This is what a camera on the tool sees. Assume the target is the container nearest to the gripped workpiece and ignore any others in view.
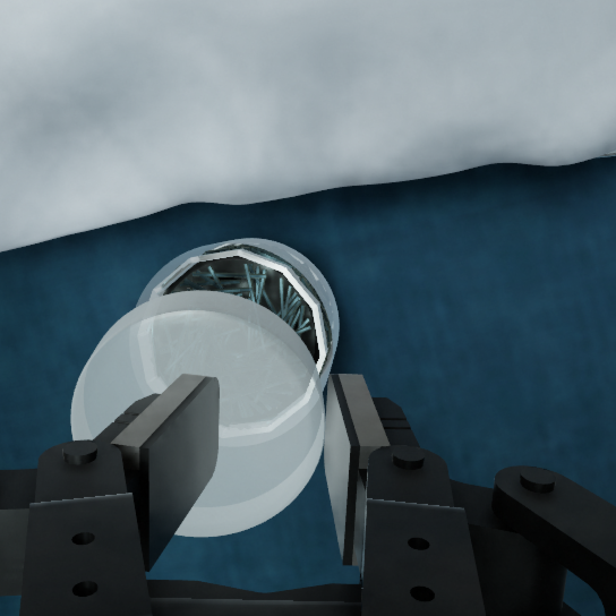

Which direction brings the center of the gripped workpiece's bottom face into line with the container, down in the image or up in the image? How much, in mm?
10 mm up
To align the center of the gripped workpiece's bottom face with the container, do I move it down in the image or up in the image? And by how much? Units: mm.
10 mm up
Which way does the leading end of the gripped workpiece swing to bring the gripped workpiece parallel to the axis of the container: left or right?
Right
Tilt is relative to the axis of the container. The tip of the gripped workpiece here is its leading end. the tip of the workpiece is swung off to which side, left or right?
left
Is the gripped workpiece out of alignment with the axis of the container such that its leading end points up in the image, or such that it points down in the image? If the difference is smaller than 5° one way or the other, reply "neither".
Up
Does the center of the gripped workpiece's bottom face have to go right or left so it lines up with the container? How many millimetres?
3 mm right
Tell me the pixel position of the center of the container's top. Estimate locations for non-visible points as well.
[230, 345]
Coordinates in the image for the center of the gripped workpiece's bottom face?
[203, 404]
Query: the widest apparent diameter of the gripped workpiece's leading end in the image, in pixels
239
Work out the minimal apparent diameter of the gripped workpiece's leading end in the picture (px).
215
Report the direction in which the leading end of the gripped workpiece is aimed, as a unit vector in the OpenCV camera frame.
[-0.02, -0.30, 0.96]
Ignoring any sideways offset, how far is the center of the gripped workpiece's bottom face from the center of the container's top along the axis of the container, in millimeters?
Hard to tell from nearly end-on: roughly 8 to 27 mm. A look from the side would settle it.
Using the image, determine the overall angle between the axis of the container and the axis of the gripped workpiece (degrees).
14
